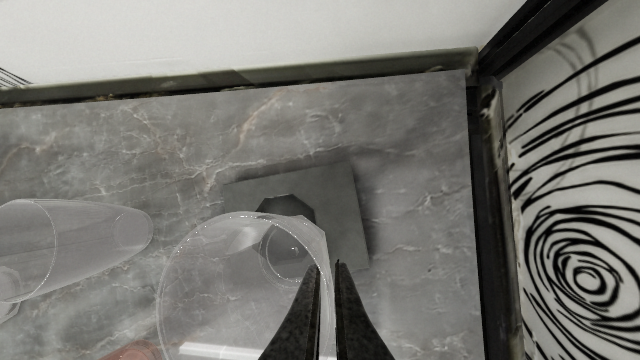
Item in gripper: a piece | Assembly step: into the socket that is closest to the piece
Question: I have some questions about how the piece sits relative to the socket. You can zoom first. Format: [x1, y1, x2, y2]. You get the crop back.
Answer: [220, 160, 420, 360]
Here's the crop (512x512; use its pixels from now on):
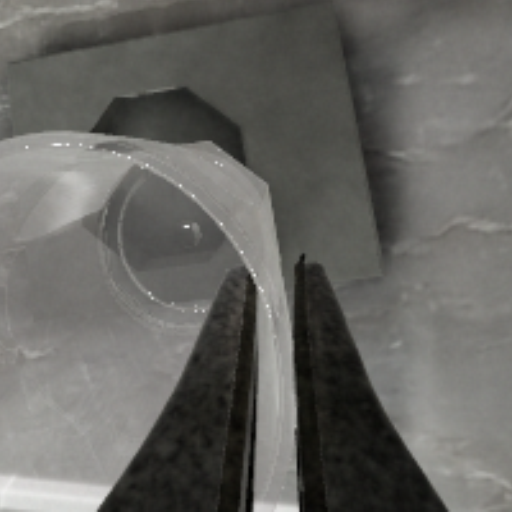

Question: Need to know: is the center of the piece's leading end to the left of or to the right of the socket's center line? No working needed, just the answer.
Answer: right

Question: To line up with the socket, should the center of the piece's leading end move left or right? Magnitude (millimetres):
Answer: 11.3 mm left

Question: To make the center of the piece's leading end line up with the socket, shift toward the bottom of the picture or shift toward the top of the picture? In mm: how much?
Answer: 19.2 mm up
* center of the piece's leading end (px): (189, 232)
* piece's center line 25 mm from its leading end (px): (168, 255)
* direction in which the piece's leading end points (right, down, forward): [0.12, 0.10, 0.99]

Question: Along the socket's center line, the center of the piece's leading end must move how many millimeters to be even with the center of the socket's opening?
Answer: Can't tell exactly at this size: about 0 to 7 mm. A closer look would settle it.
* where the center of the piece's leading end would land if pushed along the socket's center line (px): (190, 231)
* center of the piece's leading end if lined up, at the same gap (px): (159, 177)
